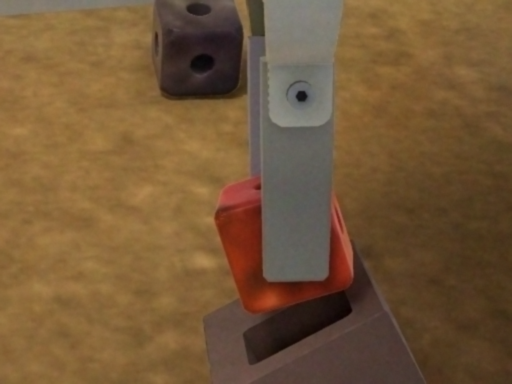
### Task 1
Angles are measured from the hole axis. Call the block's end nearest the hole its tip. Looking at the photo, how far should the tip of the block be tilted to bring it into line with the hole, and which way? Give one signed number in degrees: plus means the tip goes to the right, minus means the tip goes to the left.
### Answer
10°
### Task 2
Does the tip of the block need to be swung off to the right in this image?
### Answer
Yes.
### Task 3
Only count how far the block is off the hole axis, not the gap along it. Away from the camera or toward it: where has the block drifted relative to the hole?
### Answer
Away from it
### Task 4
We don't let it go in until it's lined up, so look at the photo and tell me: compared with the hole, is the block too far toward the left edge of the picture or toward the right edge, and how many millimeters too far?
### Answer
Toward the right edge, 6.7 mm
